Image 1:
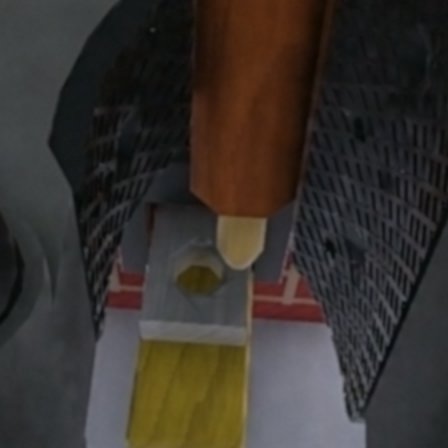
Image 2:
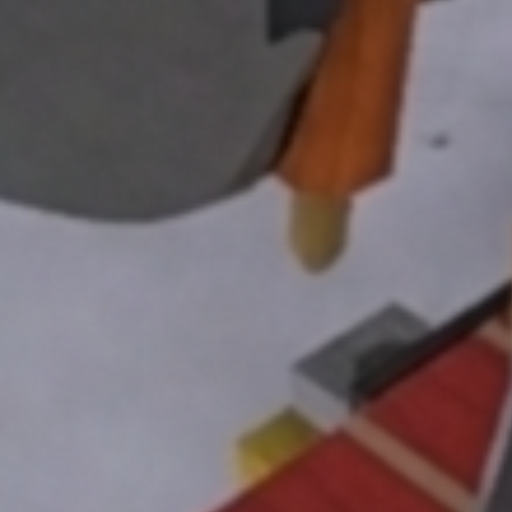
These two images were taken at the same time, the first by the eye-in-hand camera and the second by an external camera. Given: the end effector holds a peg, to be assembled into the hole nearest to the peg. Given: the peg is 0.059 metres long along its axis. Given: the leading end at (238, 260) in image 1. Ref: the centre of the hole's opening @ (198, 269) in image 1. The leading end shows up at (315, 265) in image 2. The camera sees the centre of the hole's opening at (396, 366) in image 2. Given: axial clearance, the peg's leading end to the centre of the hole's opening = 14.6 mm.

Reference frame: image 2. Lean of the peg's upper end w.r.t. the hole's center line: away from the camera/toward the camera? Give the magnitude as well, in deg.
toward, 8.3°

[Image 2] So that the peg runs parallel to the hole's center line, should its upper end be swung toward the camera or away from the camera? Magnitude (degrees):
away, 8.3°

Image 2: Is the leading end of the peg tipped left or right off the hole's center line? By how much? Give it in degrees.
left, 7.6°

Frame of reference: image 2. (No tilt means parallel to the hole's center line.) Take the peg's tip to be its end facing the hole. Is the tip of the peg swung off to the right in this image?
No.

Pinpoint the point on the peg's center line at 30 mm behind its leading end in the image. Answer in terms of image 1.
(252, 87)

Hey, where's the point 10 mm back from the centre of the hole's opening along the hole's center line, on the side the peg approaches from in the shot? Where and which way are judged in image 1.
(199, 237)

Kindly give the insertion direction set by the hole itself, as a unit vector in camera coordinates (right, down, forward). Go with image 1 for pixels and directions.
[-0.07, 0.63, 0.77]

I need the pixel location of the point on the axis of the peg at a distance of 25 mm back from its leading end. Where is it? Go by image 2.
(334, 77)

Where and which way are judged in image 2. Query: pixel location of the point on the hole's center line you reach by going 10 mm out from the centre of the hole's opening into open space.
(393, 297)

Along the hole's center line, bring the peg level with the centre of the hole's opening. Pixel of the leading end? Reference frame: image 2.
(323, 368)

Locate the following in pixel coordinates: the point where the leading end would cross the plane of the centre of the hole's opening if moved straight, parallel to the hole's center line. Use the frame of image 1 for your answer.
(232, 305)

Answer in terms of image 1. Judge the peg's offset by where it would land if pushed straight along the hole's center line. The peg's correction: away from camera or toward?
Away from the camera.

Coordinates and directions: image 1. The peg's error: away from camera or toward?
Toward the camera.
